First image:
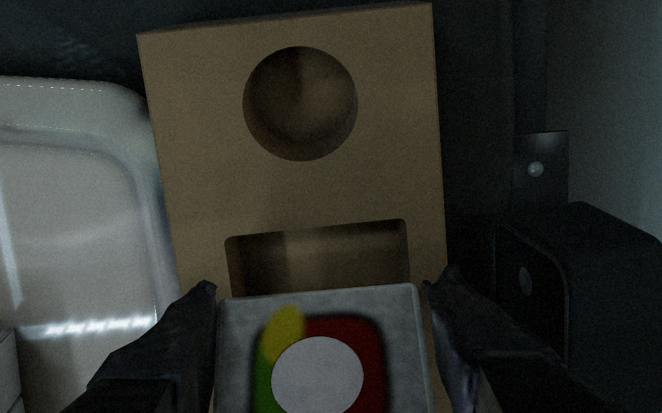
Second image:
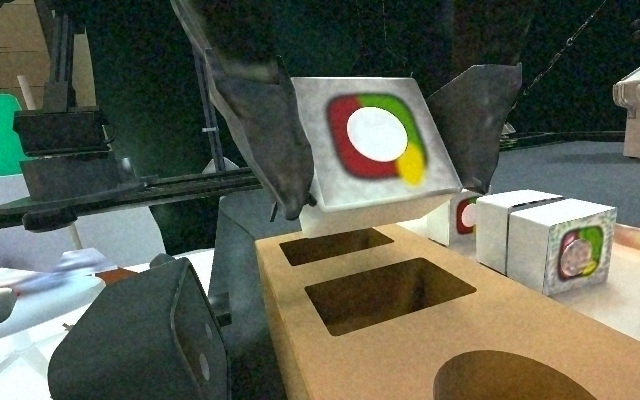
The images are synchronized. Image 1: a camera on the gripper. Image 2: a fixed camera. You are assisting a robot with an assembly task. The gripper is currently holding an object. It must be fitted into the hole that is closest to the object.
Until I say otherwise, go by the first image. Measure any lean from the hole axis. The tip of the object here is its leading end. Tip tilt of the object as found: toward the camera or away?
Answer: As found, the tip is tilted 34° toward the camera.

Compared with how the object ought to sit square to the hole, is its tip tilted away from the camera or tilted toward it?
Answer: Toward it

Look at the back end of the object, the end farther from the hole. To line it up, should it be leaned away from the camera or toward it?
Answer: Toward it

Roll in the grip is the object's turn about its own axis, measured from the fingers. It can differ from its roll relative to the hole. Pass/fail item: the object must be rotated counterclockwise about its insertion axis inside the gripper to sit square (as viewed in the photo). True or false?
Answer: False
